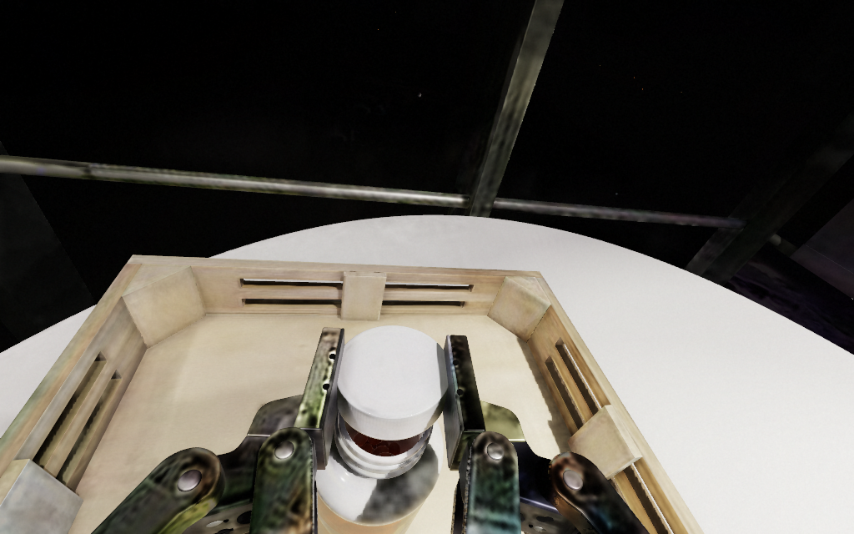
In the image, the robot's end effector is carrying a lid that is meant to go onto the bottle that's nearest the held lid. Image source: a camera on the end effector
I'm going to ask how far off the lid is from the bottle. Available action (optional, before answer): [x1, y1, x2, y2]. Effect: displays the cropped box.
[270, 290, 490, 510]
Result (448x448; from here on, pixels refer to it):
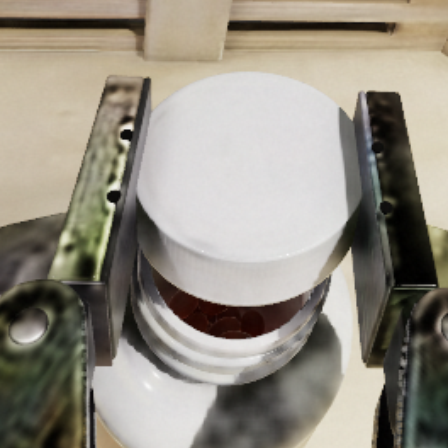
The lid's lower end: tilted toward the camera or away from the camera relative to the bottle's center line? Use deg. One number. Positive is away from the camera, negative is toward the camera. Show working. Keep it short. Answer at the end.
If it were straight, the lid would be seen about 31° from end-on
It's seen about 37° from end-on
Its rear end leans 37 - 31 = 6° away from the camera, so its lower end points toward the camera
Answer: -6
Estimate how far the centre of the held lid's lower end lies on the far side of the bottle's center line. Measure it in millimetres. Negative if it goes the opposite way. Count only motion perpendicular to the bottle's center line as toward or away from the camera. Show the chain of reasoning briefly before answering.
Lower end at (247, 197), bottle at (237, 245)
Gap along the axis ≈ 10.6 mm
Pushed straight on, it lands at (239, 227)
Its miss has a component of 18.5 px away from the camera
Scale that way ≈ 5.21 px/mm
Offset = 18.5 / 5.21 = 3.6 mm
Answer: 3.6
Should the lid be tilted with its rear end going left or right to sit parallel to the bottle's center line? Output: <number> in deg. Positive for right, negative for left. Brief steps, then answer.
Lower end at (247, 197)
10 mm back along its center line: (251, 159)
If it were straight, that would be at (256, 165)
The difference has a component of 6.4 px left
At about 5.94 px/mm, that's 6.4 / 5.94 = 1.1 mm
Its rear end leans asin(1.1 / 10) = 6° that way, so its lower end points right
Answer: 6
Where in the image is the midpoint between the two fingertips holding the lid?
(252, 118)
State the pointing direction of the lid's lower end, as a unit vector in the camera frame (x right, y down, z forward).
[-0.11, 0.83, 0.54]
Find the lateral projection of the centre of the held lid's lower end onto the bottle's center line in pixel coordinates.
(245, 215)
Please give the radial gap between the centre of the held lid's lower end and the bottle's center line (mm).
3.6 mm
